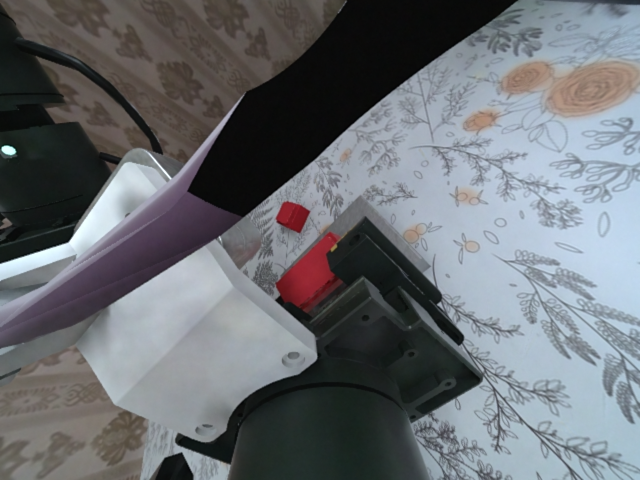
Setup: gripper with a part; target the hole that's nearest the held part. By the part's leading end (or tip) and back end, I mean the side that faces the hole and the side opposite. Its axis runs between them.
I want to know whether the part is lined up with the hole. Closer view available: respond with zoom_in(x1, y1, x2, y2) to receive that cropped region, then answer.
zoom_in(250, 220, 390, 360)
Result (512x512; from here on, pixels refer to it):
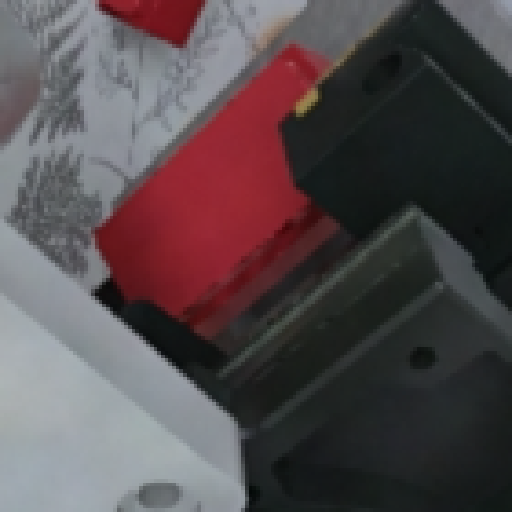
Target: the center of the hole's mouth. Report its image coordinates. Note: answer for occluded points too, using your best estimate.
[300, 202]
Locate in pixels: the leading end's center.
[266, 199]
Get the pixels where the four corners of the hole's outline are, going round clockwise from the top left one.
[189, 231], [364, 66], [437, 166], [235, 340]
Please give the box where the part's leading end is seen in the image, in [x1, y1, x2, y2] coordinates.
[138, 55, 415, 341]
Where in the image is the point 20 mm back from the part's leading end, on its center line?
[224, 199]
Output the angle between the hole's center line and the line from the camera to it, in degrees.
38°
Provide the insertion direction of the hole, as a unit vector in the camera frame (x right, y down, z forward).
[0.62, 0.32, 0.71]
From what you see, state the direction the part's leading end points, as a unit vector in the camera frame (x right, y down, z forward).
[0.44, 0.14, 0.89]
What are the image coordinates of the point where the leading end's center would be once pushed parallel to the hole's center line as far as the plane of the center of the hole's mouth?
[299, 210]
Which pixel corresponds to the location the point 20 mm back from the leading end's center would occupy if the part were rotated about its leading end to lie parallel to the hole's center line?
[207, 179]
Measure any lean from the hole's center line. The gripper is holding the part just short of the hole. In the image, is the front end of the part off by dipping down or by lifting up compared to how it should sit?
up
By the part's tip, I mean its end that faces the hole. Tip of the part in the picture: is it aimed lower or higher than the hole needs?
higher
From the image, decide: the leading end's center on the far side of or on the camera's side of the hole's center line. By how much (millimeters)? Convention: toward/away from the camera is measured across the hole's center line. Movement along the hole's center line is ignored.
0 mm
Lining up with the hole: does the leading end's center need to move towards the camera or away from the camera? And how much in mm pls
0 mm
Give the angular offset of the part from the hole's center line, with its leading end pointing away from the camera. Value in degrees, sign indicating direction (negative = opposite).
+16
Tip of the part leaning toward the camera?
No
